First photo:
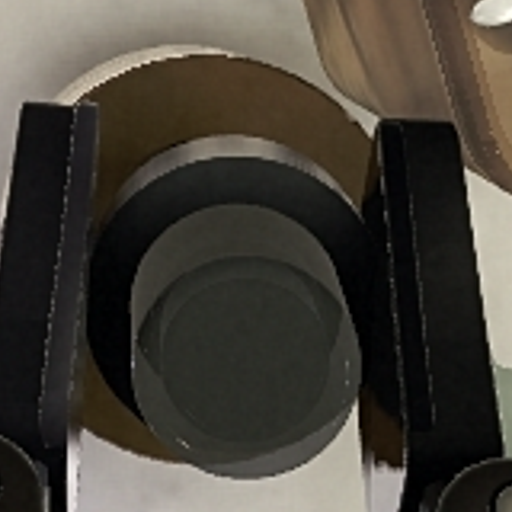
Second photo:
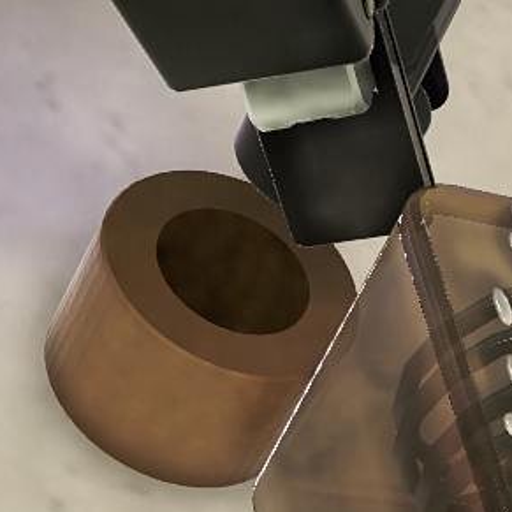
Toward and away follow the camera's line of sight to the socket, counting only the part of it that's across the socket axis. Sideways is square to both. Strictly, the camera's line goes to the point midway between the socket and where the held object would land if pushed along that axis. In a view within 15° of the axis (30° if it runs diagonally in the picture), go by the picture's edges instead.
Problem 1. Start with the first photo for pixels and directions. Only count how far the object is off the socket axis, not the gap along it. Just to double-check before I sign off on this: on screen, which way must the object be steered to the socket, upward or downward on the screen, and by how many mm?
Downward, 3.0 mm

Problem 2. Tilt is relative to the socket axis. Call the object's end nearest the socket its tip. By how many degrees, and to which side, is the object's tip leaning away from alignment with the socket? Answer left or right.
5.2 degrees, right

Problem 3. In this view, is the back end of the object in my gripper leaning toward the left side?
Yes
